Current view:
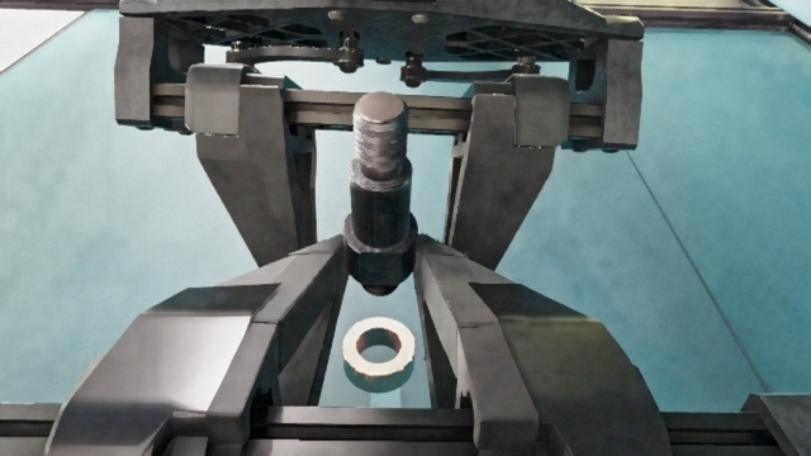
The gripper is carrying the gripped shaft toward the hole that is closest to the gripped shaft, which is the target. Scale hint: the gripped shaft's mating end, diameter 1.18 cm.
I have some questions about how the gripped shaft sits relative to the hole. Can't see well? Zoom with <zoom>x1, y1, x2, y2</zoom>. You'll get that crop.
<zoom>240, 140, 500, 400</zoom>
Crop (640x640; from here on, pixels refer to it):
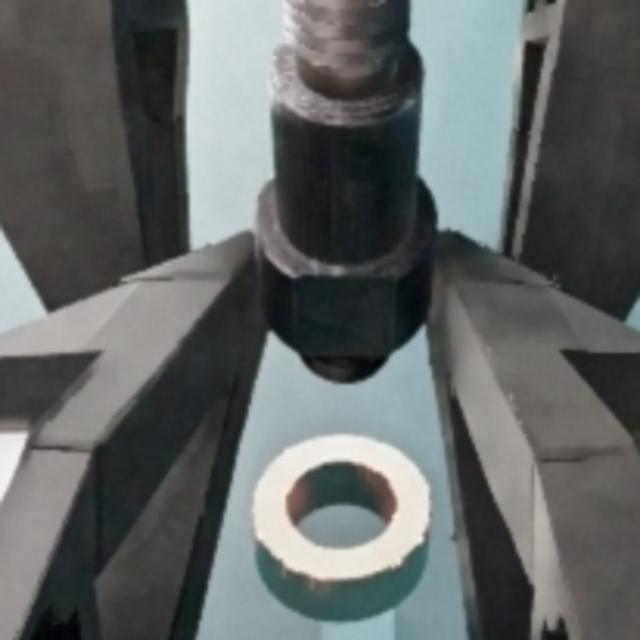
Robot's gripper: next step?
Swing the gripped shaft's top 11° away from the viewer, pivoting on its lower end. Shift the gripped shaft 1.6 mm away from the viewer. Then guide it straight in.
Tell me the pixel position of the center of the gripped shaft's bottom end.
[343, 349]
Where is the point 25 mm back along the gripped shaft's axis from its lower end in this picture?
[344, 221]
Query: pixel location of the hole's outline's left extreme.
[286, 504]
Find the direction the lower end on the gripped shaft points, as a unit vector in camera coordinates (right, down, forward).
[-0.04, 0.63, 0.77]
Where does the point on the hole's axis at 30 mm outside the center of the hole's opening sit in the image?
[341, 351]
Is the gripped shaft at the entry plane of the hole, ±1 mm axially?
no
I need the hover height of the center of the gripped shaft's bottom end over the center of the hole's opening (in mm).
32.0
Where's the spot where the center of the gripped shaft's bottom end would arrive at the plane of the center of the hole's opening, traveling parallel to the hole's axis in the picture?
[344, 512]
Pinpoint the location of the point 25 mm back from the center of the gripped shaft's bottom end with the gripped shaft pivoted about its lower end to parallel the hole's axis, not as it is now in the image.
[343, 190]
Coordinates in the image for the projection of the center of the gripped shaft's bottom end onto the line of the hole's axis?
[341, 340]
